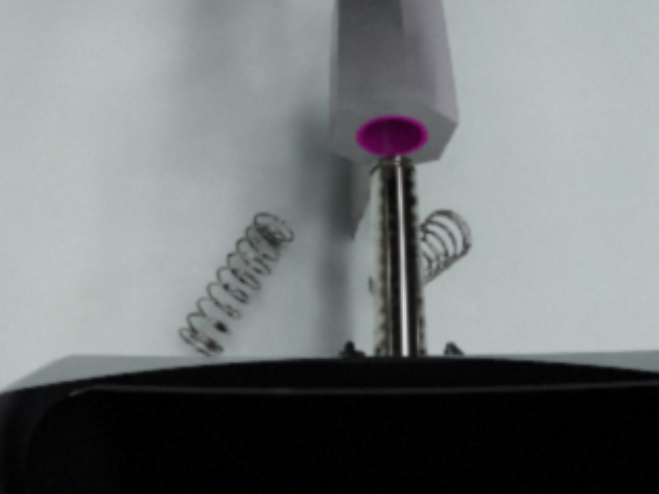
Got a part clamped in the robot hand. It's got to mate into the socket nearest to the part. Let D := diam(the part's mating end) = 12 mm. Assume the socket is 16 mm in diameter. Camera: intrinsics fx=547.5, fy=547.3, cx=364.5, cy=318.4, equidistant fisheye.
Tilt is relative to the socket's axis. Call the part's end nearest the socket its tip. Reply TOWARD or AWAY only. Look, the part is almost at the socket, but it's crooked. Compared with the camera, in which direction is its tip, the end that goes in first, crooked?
AWAY

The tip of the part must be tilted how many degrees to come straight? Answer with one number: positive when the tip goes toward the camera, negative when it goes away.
+5°

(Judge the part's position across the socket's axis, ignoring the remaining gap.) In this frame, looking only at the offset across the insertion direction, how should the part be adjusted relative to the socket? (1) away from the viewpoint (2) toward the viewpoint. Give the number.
2
